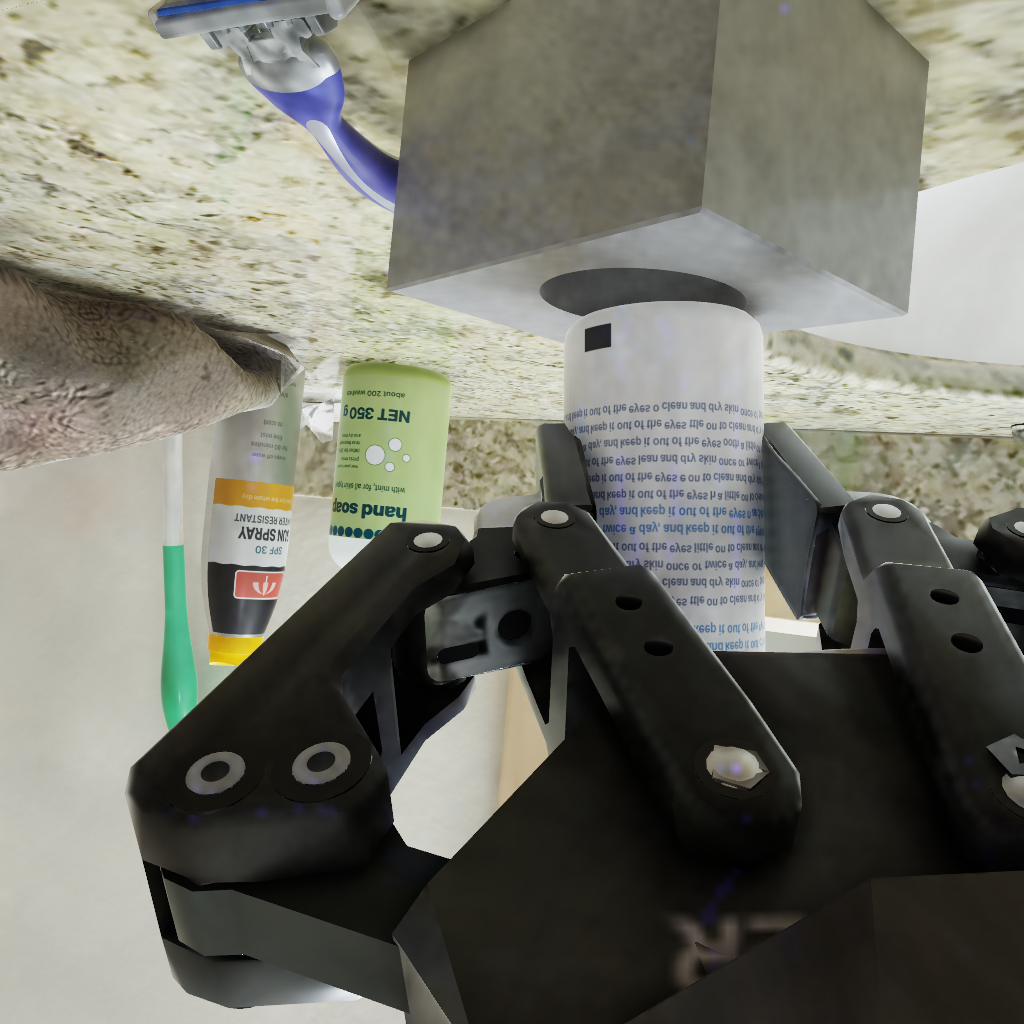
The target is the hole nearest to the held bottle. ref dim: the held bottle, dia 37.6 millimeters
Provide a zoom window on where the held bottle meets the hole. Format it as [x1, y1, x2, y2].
[450, 160, 900, 610]
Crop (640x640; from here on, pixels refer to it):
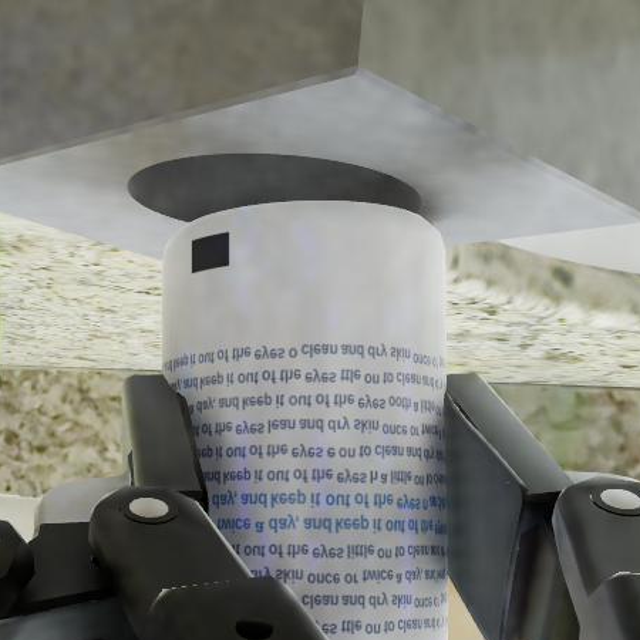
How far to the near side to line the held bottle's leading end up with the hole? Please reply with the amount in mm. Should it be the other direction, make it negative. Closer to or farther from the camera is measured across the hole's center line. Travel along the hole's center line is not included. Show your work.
Leading end at (301, 231), hole at (271, 198)
Gap along the axis ≈ 2.7 mm
Pushed straight in, it lands at (302, 211)
Its miss has a component of 10.5 px to the far side
Scale that way ≈ 2.02 px/mm
Offset = 10.5 / 2.02 = 5.2 mm
=> 5.2
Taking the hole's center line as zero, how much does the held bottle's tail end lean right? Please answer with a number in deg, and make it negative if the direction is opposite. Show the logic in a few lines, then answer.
Leading end at (301, 231)
30 mm back along its center line: (301, 452)
If it were straight, that would be at (281, 451)
The difference has a component of 20.3 px right
At about 7.52 px/mm, that's 20.3 / 7.52 = 2.7 mm
Its tail end leans asin(2.7 / 30) = 5° that way, so its leading end points left
=> 5
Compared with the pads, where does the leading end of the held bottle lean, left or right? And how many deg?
1° right
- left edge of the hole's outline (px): (127, 190)
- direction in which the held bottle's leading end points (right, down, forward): [0.01, -1.00, 0.04]
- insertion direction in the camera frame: [0.09, -1.00, 0.02]
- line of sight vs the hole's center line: 75°
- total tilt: 5°
